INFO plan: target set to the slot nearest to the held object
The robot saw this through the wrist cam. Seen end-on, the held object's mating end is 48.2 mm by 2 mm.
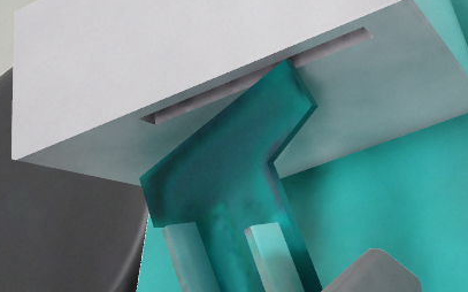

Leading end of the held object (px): (209, 120)
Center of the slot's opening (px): (251, 79)
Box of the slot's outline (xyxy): [138, 26, 373, 124]
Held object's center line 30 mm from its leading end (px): (262, 258)
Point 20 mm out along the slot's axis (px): (269, 175)
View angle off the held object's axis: 66 deg
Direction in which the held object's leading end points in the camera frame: [-0.42, -0.77, 0.48]
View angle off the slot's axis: 66 deg
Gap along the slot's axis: 3.6 mm
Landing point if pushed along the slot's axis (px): (207, 104)
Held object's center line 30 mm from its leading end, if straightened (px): (230, 270)
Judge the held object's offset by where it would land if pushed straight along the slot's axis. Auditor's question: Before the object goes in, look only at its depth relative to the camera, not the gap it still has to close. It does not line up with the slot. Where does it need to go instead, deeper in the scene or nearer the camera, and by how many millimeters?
Nearer the camera, 8.8 mm
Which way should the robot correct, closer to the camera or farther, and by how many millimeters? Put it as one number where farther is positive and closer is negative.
-8.8 mm
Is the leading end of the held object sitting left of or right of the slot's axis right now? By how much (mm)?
Left, 9.8 mm
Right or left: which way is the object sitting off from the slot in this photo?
left
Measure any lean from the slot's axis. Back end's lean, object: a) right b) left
a
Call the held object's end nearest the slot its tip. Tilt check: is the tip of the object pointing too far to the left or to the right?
left
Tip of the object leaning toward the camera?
No
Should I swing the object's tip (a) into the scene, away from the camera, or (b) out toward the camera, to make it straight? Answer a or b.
b
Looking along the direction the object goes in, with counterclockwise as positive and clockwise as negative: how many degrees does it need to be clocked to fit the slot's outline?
-15°
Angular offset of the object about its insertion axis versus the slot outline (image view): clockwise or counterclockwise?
counterclockwise
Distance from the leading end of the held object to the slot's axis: 13.2 mm
